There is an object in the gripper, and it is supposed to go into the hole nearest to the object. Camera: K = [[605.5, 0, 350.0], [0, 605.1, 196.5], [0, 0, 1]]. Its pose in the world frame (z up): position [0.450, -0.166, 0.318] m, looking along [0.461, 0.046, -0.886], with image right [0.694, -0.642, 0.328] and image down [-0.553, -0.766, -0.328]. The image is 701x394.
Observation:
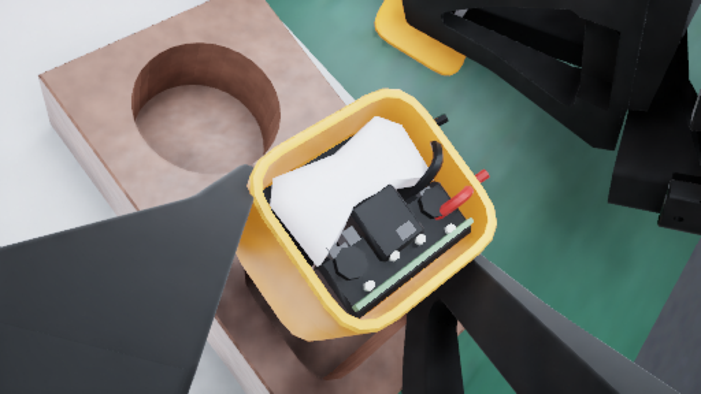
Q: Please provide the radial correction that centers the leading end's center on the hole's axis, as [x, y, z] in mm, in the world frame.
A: [5.8, -8.2, 0.0]
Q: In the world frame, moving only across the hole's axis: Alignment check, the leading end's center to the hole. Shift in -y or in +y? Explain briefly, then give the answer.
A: Move right ≈ 9.8 mm, along [0.73, -0.68, 0.00]
Move down in the image ≈ 2.1 mm, along [-0.68, -0.73, 0.00]
y: 9.8 × -0.68 + 2.1 × -0.73 = -8.2 mm
So: -y
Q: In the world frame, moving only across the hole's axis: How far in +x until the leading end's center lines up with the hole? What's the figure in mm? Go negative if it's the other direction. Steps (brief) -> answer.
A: Move right ≈ 9.8 mm, along [0.73, -0.68, 0.00]
Move down in the image ≈ 2.1 mm, along [-0.68, -0.73, 0.00]
x: 9.8 × 0.73 + 2.1 × -0.68 = 5.7 mm
So: 5.7
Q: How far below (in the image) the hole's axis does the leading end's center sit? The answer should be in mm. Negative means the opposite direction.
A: -2.1
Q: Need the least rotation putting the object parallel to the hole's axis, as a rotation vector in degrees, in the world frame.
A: [-1, 2, 0]
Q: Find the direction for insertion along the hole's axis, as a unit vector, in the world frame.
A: [0.00, 0.00, -1.00]
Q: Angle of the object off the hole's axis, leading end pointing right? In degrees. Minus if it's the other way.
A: 1
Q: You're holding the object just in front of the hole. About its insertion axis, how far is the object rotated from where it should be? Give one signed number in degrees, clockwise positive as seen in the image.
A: +2°
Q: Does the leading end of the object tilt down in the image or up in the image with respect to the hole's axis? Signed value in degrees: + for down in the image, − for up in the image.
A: -2
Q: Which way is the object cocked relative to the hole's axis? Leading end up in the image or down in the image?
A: Up
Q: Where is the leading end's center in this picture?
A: (322, 249)
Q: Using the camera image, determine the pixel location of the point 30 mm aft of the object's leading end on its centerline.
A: (372, 208)
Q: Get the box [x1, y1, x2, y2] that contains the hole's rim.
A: [246, 193, 426, 380]
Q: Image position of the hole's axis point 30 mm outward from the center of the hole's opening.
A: (389, 248)
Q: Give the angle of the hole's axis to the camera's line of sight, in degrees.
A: 22 degrees
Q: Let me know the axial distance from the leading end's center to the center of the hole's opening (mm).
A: 18.4 mm
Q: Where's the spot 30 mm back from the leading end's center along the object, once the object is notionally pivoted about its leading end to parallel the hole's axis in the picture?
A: (376, 202)
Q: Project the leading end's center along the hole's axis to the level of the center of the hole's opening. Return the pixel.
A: (299, 269)
